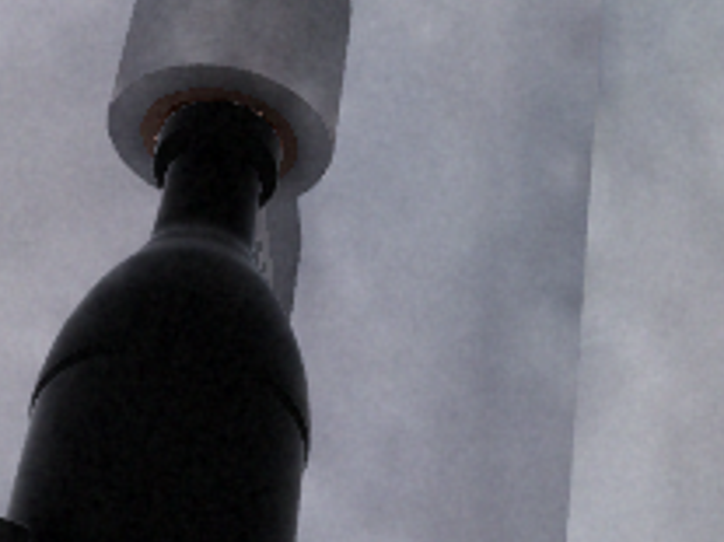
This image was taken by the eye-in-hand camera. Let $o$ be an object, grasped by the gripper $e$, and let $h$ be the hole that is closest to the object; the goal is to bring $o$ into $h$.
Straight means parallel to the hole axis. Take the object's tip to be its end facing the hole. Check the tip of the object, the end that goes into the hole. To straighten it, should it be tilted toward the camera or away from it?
Toward the camera
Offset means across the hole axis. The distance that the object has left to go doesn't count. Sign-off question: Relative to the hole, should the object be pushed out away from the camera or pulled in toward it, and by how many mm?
Out away from the camera, 5 mm
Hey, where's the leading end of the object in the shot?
(220, 144)
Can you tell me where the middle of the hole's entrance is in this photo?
(218, 140)
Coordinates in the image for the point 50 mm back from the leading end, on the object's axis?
(167, 436)
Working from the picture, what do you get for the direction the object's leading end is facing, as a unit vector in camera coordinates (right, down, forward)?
[0.14, -0.59, 0.80]
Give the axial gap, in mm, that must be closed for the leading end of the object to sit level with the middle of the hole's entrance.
4 mm
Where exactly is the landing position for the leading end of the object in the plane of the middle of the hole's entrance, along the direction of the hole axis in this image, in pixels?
(224, 120)
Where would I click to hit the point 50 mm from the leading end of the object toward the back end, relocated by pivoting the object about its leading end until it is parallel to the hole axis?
(157, 476)
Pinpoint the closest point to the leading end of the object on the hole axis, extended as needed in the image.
(214, 163)
